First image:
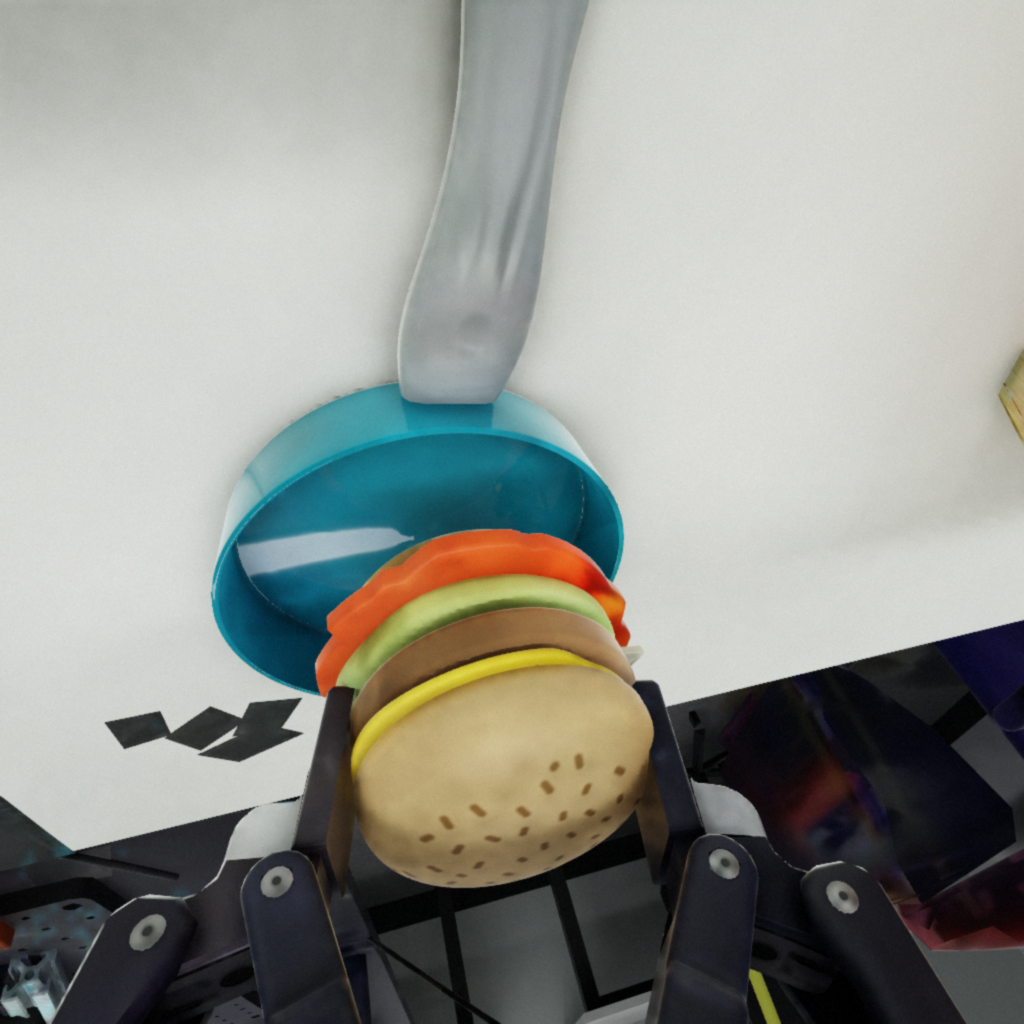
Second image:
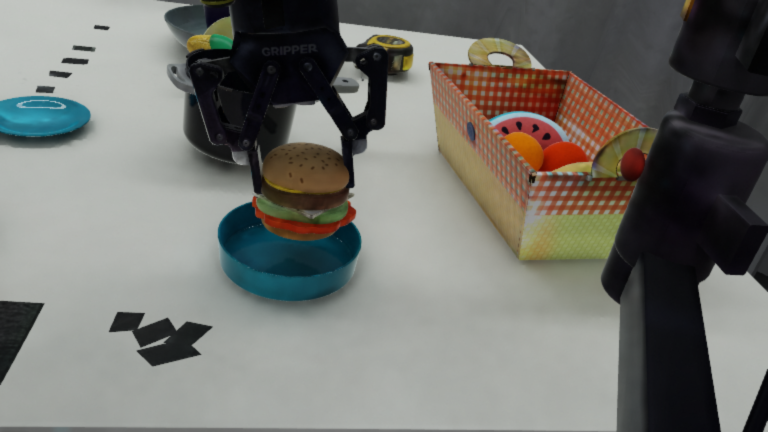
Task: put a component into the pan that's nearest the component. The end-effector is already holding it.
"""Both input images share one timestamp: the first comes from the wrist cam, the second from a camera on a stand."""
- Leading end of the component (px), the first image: [461, 607]
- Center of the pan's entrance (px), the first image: [433, 591]
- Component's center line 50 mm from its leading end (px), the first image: [508, 779]
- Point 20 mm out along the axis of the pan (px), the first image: [446, 651]
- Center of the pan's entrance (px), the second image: [291, 234]
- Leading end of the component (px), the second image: [299, 224]
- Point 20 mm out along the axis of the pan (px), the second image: [293, 213]
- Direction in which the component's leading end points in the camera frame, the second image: [-0.15, 0.89, 0.43]
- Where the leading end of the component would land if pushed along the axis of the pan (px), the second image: [298, 233]
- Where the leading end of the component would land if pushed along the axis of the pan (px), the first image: [454, 583]
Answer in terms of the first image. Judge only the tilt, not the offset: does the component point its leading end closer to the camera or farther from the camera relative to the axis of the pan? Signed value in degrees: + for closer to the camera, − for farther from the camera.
-5
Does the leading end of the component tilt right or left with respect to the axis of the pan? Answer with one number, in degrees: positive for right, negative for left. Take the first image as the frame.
-1
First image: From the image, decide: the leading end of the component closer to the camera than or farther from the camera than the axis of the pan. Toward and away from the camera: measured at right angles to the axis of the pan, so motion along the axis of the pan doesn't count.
Closer
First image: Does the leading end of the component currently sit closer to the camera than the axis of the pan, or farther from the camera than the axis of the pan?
Closer
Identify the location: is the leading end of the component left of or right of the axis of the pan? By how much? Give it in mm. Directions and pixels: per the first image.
Right, 6.3 mm
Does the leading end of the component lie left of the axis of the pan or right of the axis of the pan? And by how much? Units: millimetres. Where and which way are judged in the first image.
Right, 6.3 mm
